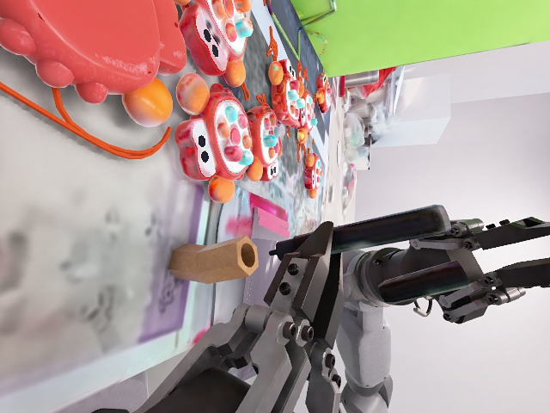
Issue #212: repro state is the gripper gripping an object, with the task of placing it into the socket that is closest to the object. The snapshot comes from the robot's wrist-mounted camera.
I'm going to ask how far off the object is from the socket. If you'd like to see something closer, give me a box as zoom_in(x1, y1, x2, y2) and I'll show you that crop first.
zoom_in(200, 170, 380, 350)
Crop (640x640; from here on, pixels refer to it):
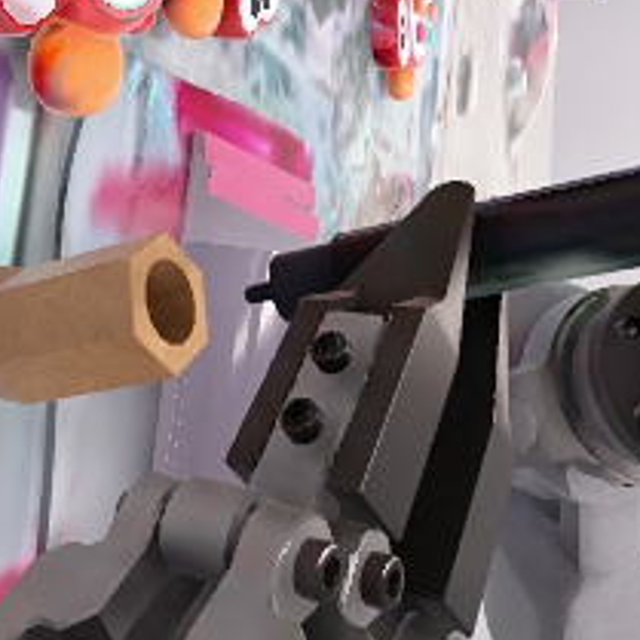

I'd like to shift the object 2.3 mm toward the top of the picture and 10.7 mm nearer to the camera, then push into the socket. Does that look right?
Not yet. That move goes the wrong way. Move the object 2.3 mm toward the top of the picture and 10.7 mm further from the camera. Then push it straight in.

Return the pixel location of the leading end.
(245, 296)

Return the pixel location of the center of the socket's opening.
(171, 301)

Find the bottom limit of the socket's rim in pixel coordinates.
(180, 345)

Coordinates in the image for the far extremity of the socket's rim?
(194, 296)

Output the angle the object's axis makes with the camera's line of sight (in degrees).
62

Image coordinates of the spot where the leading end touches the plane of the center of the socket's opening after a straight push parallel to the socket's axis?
(144, 318)

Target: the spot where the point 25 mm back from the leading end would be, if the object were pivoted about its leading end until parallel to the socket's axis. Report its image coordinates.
(366, 269)

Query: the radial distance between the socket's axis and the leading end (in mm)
10.9
